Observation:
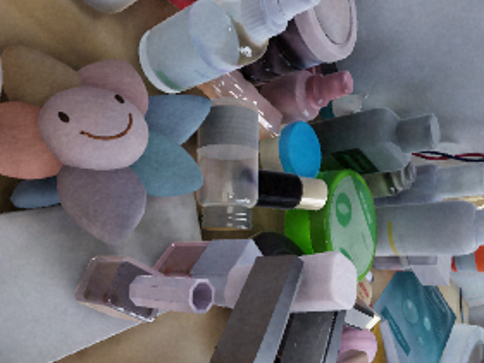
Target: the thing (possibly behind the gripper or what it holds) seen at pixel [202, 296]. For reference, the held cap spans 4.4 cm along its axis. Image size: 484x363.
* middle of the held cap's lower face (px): (240, 290)
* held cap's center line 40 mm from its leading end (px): (335, 280)
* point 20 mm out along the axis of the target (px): (240, 299)
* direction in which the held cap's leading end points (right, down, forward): [-0.74, 0.18, 0.65]
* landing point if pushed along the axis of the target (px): (210, 288)

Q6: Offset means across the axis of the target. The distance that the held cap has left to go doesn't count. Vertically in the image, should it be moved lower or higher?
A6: Lower

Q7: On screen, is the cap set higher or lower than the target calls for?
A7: higher

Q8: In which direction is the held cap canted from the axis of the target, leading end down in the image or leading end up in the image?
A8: down

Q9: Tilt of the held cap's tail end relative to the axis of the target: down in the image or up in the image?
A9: up

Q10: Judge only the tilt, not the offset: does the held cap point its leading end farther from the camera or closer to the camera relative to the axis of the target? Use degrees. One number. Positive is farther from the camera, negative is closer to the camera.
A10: 2

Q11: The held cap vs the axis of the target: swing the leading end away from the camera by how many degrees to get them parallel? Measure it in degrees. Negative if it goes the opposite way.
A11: -2

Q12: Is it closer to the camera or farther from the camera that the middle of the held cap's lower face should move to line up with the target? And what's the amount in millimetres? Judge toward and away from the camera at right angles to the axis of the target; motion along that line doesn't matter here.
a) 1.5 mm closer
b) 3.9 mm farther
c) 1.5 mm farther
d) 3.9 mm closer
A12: d

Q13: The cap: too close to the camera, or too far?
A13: Too far
